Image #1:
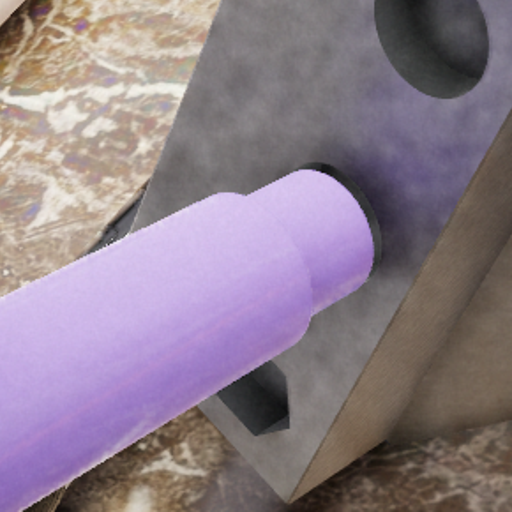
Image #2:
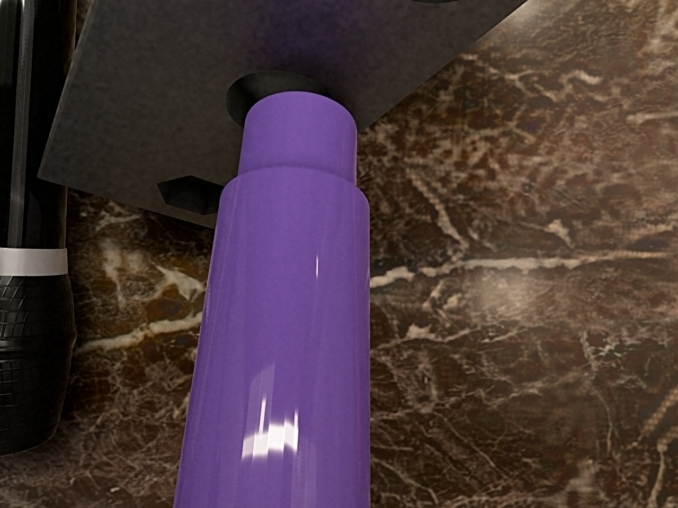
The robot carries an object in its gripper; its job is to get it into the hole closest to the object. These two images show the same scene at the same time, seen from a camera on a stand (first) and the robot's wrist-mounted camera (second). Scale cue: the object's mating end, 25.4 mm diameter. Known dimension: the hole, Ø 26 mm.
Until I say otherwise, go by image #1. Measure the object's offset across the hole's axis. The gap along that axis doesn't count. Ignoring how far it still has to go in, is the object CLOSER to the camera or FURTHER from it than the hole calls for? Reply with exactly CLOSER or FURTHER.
CLOSER

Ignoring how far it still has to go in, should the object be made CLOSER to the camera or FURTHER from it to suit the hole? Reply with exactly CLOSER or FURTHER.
FURTHER
